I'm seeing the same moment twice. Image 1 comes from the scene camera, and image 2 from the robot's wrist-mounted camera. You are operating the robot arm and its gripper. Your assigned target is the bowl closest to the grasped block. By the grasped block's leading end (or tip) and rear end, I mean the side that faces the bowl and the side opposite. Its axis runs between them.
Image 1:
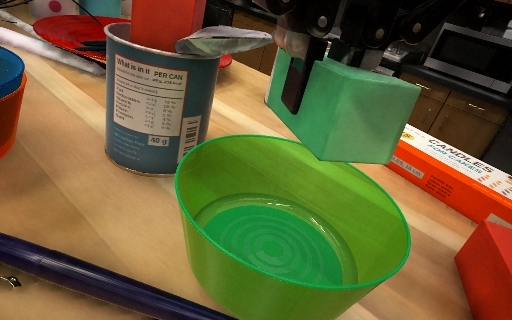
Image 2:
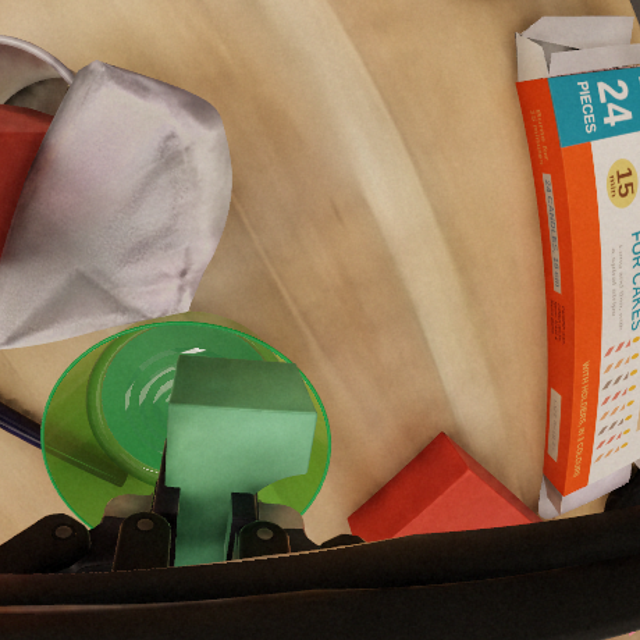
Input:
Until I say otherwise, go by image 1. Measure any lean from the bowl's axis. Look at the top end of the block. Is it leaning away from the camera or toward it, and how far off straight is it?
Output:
Away from the camera, 2.9 degrees

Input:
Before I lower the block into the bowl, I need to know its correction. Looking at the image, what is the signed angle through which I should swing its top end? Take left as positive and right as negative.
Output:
-2.8°

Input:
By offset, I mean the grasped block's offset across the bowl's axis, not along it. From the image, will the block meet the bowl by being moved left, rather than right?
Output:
Yes

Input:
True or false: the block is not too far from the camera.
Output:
False

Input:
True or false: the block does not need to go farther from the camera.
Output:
True

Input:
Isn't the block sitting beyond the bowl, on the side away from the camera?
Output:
Yes
